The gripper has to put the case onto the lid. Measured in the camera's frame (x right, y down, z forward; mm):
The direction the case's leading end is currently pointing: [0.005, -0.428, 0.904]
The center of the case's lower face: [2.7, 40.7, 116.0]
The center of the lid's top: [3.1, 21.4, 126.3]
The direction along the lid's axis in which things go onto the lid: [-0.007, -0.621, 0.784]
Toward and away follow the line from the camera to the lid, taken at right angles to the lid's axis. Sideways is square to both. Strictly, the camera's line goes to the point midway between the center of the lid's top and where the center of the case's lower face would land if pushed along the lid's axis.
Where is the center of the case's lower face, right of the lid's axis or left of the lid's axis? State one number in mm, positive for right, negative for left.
-0.8
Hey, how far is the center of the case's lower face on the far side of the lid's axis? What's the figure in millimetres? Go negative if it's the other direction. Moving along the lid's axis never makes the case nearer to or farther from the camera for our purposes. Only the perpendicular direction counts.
8.7
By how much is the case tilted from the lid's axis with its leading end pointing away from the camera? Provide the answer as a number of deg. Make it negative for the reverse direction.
13.0
